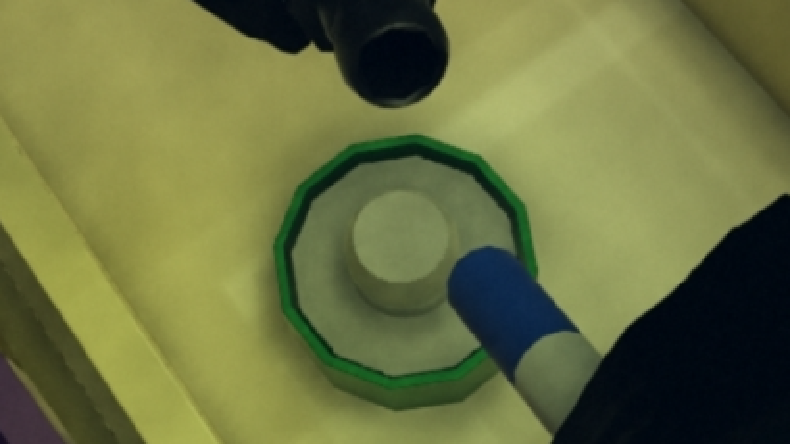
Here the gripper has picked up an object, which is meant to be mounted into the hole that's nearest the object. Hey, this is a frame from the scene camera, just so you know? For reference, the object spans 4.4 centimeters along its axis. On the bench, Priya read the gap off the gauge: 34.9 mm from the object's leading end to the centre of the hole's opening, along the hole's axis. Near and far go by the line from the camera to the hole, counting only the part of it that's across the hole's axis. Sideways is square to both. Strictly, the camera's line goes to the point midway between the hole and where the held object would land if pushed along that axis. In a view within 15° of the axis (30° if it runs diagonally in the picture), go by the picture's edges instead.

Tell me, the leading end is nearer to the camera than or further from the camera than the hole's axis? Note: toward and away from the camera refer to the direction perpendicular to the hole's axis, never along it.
Further
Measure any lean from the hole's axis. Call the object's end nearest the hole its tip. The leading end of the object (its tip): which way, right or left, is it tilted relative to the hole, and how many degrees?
Left, 11°
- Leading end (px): [479, 276]
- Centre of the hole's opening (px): [398, 66]
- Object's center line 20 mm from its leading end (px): [568, 385]
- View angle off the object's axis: 43°
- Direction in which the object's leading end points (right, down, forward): [-0.32, -0.43, 0.85]
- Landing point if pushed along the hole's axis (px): [403, 99]
